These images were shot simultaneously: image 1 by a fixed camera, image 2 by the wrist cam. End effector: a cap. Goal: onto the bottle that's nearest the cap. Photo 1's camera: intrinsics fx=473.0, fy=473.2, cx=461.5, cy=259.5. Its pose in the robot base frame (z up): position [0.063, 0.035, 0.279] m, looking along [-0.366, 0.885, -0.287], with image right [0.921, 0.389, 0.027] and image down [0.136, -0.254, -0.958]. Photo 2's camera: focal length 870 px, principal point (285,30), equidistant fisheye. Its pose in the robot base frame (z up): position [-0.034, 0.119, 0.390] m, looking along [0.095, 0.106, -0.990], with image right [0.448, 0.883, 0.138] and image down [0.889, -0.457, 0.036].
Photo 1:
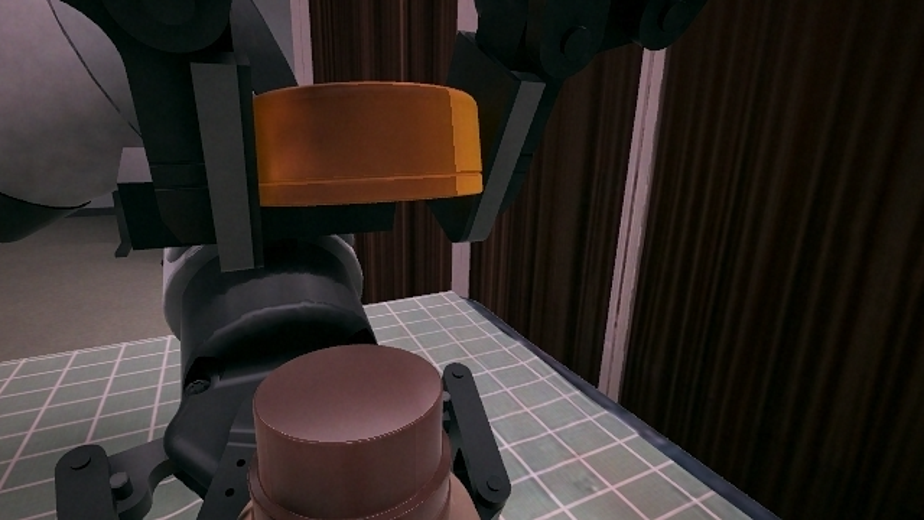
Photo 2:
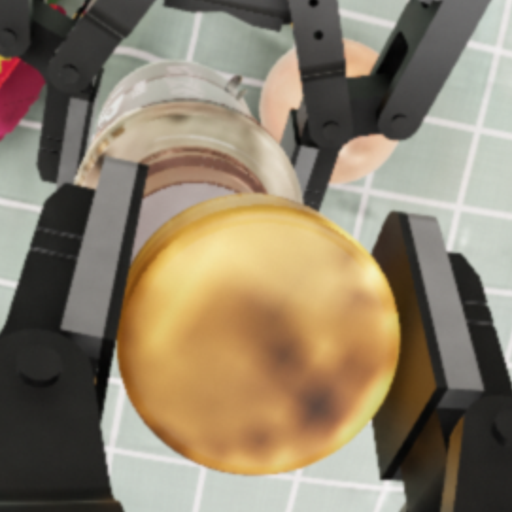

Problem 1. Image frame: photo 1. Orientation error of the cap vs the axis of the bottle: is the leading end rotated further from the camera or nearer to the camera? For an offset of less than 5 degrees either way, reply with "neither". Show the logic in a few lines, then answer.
If it were straight, the cap would be seen about 81° from end-on
It's seen about 88° from end-on
Its rear end leans 88 - 81 = 7° further from the camera, so its leading end points nearer to the camera
Final answer: Nearer
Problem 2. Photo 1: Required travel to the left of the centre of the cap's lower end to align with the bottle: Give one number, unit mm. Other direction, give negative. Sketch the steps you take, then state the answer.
Leading end at (372,197), bottle at (352,383)
Gap along the axis ≈ 34.4 mm
Pushed straight on, it lands at (377,367)
Its miss has a component of 26.0 px to the right
Scale that way ≈ 5.25 px/mm
Offset = 26.0 / 5.25 = 5.0 mm
Final answer: 5.0
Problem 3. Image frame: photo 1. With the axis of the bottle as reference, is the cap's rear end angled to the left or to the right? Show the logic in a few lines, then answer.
Leading end at (372,197)
10 mm back along its center line: (368,140)
If it were straight, that would be at (371,140)
The difference has a component of 2.9 px to the left
At about 5.8 px/mm, that's 2.9 / 5.8 = 0.5 mm
Its rear end leans asin(0.5 / 10) = 3° that way, so its leading end points to the right
Final answer: Left
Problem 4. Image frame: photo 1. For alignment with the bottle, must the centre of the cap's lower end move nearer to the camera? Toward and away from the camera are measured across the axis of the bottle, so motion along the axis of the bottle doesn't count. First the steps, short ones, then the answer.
Photo 1: leading end at (372,197), bottle at (352,383)
Photo 2: leading end at (248,321), bottle at (195,268)
Let g be the gap along the axis, d the offset away from photo 1's camera, and s the offset to the right in photo 1
s ≈ 5.0 mm
In photo 1 it looks 32.2 mm out along the axis: 0.86 g + 0.51 d - 0.02 s = 32.2
In photo 2 it looks 9.0 mm out along the axis: 0.31 g - 0.79 d + 0.53 s = 9.0
Solving: g = 34.3 mm, d = 5.4 mm
Final answer: Yes
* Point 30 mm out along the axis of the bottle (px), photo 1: (345,228)
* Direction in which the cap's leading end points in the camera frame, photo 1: [0.05, 0.98, 0.18]
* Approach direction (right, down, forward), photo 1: [-0.03, 0.96, 0.29]
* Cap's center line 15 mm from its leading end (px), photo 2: (261,346)
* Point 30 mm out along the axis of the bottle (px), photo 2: (202,326)
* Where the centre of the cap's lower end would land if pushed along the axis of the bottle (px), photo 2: (231,256)
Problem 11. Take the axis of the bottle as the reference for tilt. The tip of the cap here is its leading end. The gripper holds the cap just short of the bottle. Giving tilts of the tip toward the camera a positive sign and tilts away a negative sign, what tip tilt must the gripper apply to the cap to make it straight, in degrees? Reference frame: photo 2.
+8°
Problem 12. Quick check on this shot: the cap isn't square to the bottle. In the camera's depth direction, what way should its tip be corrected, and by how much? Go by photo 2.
Toward the camera, 8°
